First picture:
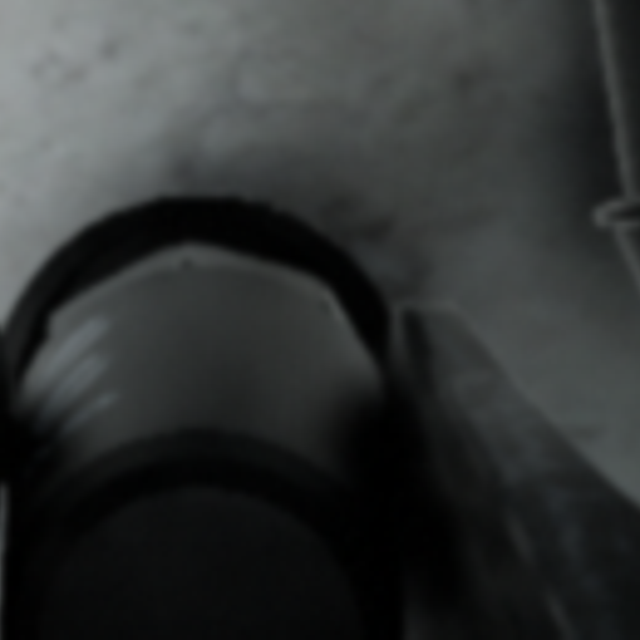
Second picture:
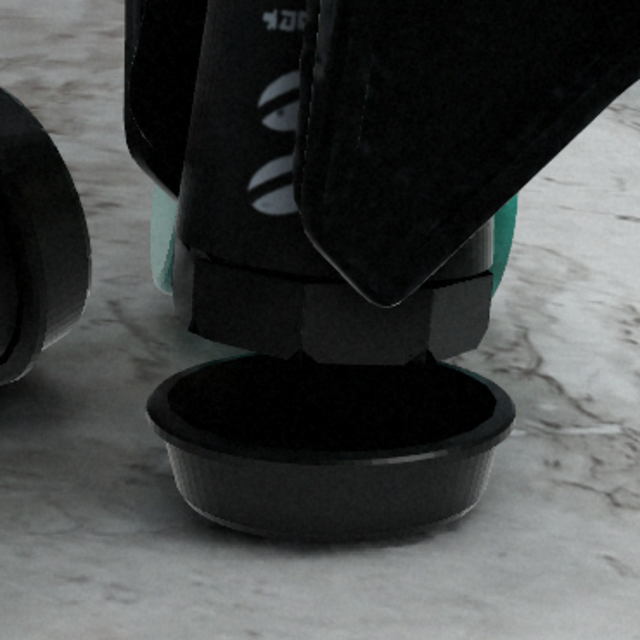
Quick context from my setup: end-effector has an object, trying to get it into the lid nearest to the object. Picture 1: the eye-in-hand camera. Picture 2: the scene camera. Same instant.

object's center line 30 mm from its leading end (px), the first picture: (201, 571)
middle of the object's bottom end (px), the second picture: (328, 325)

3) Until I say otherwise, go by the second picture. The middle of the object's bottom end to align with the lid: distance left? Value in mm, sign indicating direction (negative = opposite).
-1

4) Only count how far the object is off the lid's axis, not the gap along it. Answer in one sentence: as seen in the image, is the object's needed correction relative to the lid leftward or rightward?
Its needed correction is rightward.
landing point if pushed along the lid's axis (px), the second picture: (328, 398)
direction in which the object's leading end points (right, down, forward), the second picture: [-0.14, 0.95, 0.28]
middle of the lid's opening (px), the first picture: (201, 406)
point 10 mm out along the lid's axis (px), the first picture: (200, 436)
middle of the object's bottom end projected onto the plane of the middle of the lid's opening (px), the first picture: (205, 400)
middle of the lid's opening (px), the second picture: (334, 398)
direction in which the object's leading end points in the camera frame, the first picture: [-0.01, -0.08, 1.00]
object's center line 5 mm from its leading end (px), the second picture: (332, 276)
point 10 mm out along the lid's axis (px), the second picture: (335, 302)

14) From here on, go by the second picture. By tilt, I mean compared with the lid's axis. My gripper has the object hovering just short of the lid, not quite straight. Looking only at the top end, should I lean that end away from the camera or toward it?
Toward the camera.

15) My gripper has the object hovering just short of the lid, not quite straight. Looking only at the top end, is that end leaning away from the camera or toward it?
Away from the camera.

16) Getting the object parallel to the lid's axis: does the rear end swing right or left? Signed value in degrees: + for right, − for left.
-4

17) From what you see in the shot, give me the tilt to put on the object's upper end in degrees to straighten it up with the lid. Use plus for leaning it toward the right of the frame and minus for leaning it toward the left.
-4°
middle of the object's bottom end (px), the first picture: (204, 422)

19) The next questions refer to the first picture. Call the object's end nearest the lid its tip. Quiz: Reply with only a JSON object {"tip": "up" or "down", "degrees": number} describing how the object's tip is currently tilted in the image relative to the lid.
{"tip": "up", "degrees": 5}
